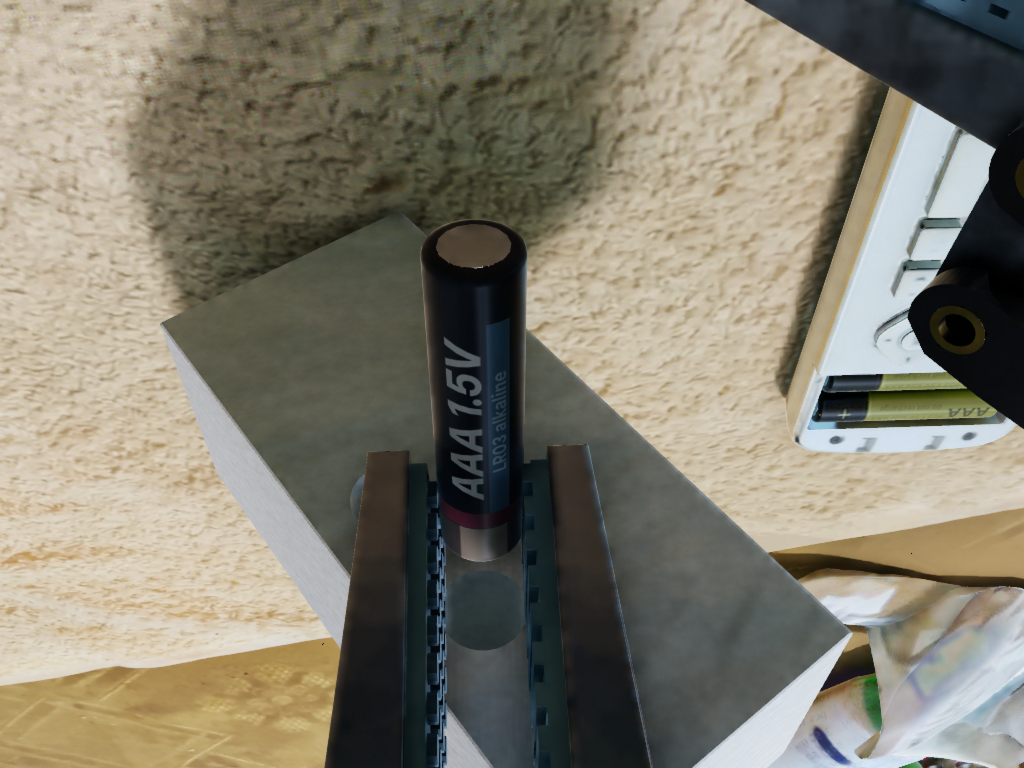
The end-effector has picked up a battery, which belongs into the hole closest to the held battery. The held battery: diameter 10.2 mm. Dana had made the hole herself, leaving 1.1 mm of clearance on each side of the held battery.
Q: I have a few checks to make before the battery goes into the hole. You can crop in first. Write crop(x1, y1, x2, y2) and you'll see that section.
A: crop(250, 268, 750, 768)
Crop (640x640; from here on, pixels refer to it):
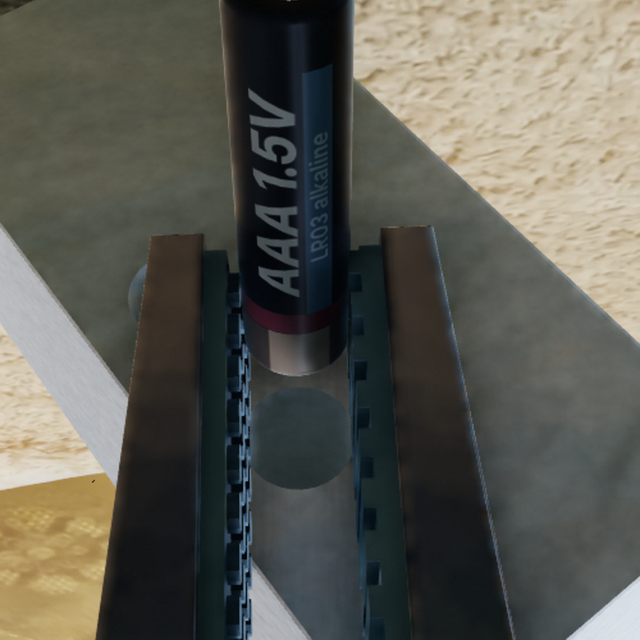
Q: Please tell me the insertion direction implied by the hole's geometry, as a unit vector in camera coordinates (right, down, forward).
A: [0.00, 0.65, 0.76]
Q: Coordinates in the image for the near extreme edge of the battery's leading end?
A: (298, 384)
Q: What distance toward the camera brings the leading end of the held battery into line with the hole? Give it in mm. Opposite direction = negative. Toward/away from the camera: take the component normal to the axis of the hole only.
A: 0
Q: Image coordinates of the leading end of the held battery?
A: (296, 343)
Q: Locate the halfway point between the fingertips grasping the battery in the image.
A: (296, 326)
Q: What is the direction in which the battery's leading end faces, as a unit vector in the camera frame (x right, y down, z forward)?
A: [0.00, 0.73, 0.68]
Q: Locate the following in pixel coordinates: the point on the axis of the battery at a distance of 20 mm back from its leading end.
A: (292, 201)
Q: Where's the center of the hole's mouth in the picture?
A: (298, 436)
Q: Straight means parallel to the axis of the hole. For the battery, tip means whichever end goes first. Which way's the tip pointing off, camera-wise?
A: Toward the camera.
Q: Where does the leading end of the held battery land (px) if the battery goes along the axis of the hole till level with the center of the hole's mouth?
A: (300, 436)
